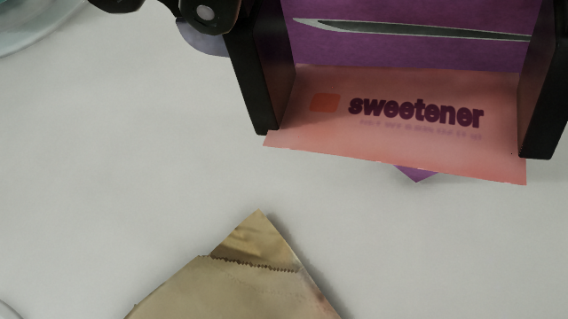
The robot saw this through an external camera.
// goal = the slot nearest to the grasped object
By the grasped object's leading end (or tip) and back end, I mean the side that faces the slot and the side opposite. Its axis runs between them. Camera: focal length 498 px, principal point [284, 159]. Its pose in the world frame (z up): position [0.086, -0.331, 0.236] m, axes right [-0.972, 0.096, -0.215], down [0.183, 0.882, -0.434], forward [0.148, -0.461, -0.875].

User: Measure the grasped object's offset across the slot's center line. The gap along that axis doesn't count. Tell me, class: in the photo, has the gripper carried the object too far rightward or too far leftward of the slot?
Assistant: It has carried it too far leftward.
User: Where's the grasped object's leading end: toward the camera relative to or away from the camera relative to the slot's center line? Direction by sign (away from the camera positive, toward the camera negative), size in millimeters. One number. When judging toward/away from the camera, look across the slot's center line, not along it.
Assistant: -1.9
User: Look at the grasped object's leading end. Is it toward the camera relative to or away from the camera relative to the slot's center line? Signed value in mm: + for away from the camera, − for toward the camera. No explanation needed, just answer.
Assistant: -1.9
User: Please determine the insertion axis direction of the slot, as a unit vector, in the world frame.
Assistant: [-0.34, -0.94, 0.00]
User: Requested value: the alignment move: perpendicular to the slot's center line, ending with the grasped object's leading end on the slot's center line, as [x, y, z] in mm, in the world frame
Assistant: [-3.8, 1.4, -2.3]
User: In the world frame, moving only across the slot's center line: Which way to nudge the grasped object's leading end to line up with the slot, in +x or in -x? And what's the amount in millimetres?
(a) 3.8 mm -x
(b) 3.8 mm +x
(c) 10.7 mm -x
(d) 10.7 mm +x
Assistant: a
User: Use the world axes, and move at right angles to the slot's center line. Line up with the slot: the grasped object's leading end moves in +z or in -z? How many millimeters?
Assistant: 2.3 mm -z
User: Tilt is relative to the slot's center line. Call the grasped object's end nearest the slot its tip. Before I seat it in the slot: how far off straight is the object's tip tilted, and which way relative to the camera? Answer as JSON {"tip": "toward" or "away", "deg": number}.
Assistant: {"tip": "away", "deg": 9}
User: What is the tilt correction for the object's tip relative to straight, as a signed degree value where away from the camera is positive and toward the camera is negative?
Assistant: -9°
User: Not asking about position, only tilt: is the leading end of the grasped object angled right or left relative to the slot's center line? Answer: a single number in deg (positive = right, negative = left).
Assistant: -1
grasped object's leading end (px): [402, 66]
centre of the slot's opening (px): [424, 30]
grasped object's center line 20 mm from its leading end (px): [393, 121]
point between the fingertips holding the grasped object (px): [395, 127]
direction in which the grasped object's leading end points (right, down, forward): [0.24, -0.82, 0.53]
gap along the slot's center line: 15.0 mm
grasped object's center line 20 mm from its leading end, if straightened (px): [390, 128]
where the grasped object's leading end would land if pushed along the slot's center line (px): [409, 24]
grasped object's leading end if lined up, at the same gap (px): [416, 72]
